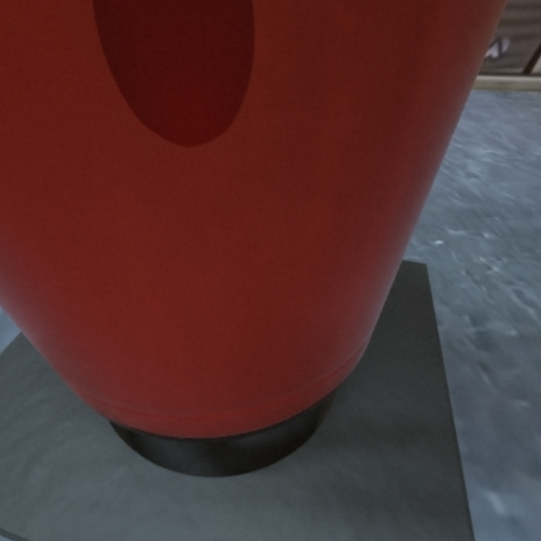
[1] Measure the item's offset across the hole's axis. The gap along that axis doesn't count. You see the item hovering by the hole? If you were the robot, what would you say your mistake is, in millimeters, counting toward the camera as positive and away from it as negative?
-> +1.0 mm

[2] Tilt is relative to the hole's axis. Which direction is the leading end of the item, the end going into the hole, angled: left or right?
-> right

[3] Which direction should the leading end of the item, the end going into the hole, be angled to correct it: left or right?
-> left

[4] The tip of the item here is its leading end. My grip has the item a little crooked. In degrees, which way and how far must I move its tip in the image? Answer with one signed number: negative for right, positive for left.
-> 2°

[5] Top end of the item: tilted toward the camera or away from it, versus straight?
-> Away

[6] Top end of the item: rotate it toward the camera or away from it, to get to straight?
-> Toward
